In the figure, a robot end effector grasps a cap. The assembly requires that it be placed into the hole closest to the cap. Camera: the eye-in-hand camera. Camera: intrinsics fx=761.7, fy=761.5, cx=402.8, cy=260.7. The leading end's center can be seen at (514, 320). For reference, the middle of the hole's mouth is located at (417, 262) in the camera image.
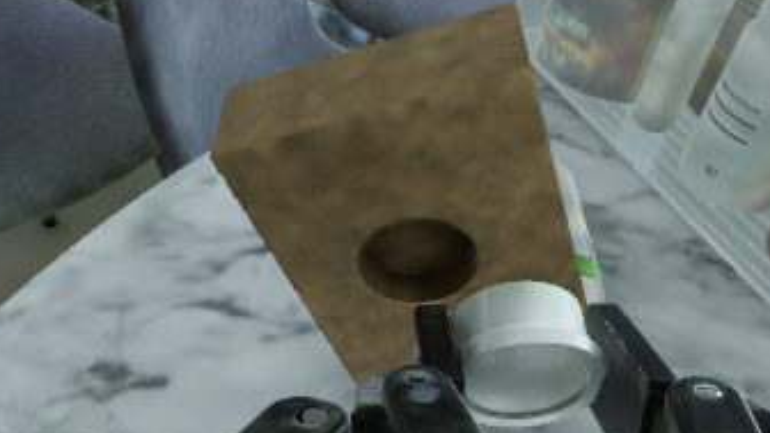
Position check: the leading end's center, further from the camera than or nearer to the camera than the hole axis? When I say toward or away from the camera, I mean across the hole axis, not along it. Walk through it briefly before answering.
Leading end at (514, 320), hole at (417, 262)
Gap along the axis ≈ 27.7 mm
Pushed straight in, it lands at (502, 233)
Its miss has a component of 21.7 px nearer to the camera
Scale that way ≈ 2.83 px/mm
Offset = 21.7 / 2.83 = 7.7 mm
=> Nearer

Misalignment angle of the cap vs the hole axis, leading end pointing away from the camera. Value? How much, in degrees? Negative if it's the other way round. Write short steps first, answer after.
Leading end at (514, 320)
10 mm back along its center line: (520, 359)
If it were straight, that would be at (520, 357)
The difference has a component of 2.3 px further from the camera
At about 2.84 px/mm, that's 2.3 / 2.84 = 0.8 mm
Its tail end leans asin(0.8 / 10) = 5° that way, so its leading end points nearer to the camera
=> -5
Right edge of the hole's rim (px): (478, 257)
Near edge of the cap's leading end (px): (514, 280)
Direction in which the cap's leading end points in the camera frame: [-0.03, -0.77, 0.64]
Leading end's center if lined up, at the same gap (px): (420, 349)
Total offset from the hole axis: 22.9 mm
